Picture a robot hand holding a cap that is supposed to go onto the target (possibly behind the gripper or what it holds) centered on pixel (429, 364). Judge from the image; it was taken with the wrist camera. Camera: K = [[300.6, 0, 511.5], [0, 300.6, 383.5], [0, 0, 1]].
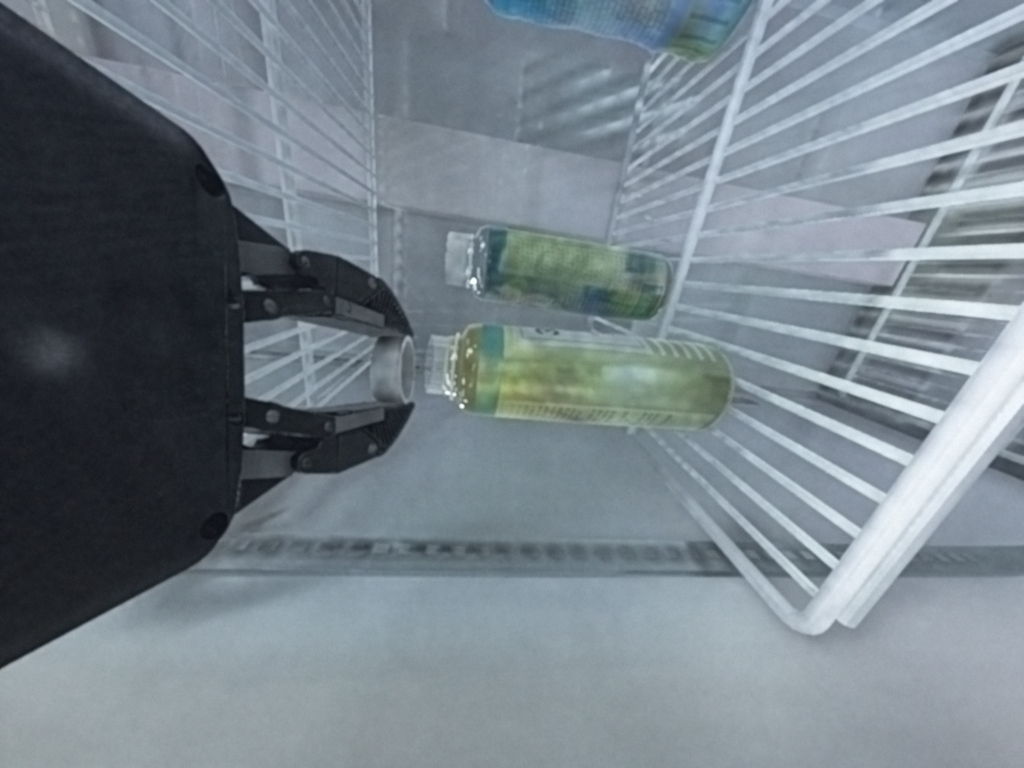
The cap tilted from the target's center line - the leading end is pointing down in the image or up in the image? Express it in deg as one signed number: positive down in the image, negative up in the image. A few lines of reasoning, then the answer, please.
Leading end at [408, 370]
10 mm back along its center line: [390, 369]
If it were straight, that would be at [390, 368]
The difference has a component of 1.0 px down in the image
At about 1.71 px/mm, that's 1.0 / 1.71 = 0.6 mm
Its tail end leans asin(0.6 / 10) = 3° that way, so its leading end points up in the image
So: -3
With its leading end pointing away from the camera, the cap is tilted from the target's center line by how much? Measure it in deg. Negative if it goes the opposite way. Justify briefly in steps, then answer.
Leading end at [408, 370]
10 mm back along its center line: [390, 369]
If it were straight, that would be at [390, 368]
The difference has a component of 0.0 px away from the camera
At about 0.46 px/mm, that's 0.0 / 0.46 = 0.0 mm
Its tail end leans asin(0.0 / 10) = 0° that way
So: 0
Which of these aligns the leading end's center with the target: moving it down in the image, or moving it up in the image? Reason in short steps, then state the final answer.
Leading end at [408, 370], target at [429, 364]
Gap along the axis ≈ 12.2 mm
Pushed straight on, it lands at [429, 372]
Its miss has a component of 8.0 px down in the image
Scale that way ≈ 1.69 px/mm
Offset = 8.0 / 1.69 = 4.7 mm
So: Up
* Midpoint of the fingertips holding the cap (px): [394, 369]
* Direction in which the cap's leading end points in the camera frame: [0.99, 0.03, 0.13]
